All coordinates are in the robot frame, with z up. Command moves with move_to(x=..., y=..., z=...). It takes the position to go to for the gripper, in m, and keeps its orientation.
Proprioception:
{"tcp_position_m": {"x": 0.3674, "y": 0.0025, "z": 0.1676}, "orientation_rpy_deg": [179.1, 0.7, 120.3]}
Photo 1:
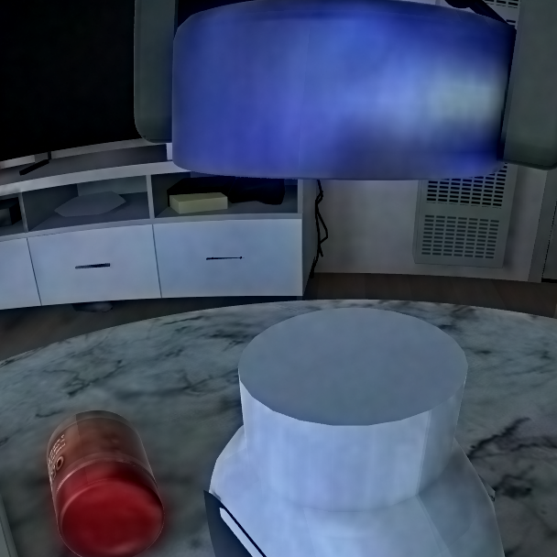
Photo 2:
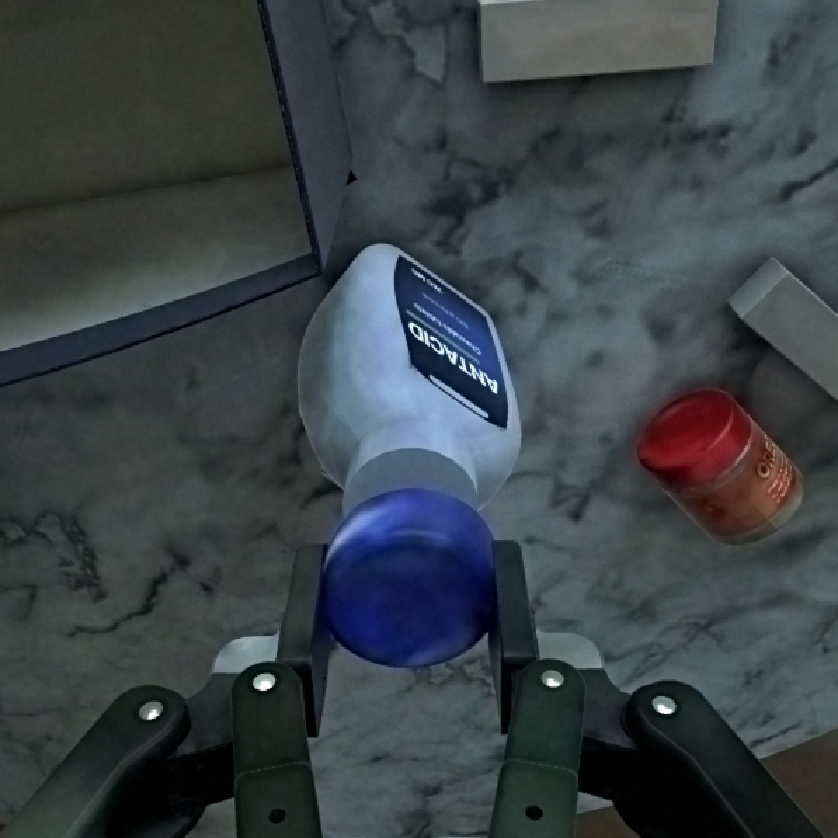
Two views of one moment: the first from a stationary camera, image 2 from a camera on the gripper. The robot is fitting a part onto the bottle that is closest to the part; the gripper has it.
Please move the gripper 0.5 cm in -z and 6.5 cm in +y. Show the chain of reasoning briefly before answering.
Now at {"x": 0.3674, "y": 0.0025, "z": 0.1676}
Move by {"x": 0.0000, "y": 0.0650, "z": -0.0050}
x: 0.3674 + 0.0000 = 0.3674
y: 0.0025 + 0.0650 = 0.0675
z: 0.1676 - 0.0050 = 0.1626
Final answer: move_to(x=0.3674, y=0.0675, z=0.1626)
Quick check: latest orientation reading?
[179.1, 0.7, 120.3]
